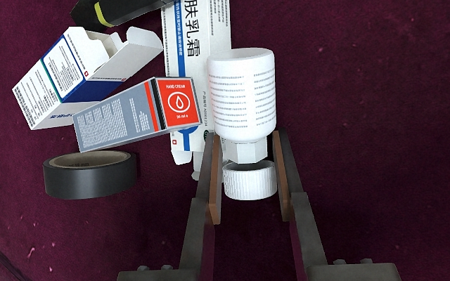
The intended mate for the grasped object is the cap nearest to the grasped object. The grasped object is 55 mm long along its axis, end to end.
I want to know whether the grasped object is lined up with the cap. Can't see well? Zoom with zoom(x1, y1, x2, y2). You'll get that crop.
zoom(160, 40, 360, 240)
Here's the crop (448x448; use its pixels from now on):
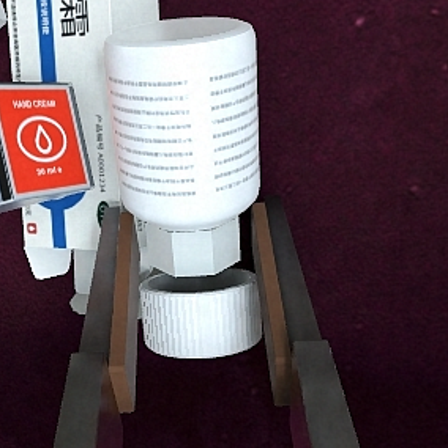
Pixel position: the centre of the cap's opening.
(198, 279)
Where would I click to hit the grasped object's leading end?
(194, 254)
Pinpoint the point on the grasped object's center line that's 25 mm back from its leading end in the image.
(187, 160)
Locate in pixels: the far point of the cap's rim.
(197, 269)
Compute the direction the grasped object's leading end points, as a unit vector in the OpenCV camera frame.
[0.10, 0.90, 0.42]
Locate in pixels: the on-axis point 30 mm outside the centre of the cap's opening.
(189, 157)
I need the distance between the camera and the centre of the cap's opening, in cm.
16.8 cm
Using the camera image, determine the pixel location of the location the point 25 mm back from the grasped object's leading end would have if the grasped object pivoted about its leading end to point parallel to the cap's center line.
(186, 154)
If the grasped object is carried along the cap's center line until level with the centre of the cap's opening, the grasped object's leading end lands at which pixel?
(196, 276)
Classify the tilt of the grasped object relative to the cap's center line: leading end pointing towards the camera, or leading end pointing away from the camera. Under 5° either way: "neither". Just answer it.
away
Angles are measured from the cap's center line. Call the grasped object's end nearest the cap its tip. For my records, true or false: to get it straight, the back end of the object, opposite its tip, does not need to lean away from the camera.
False
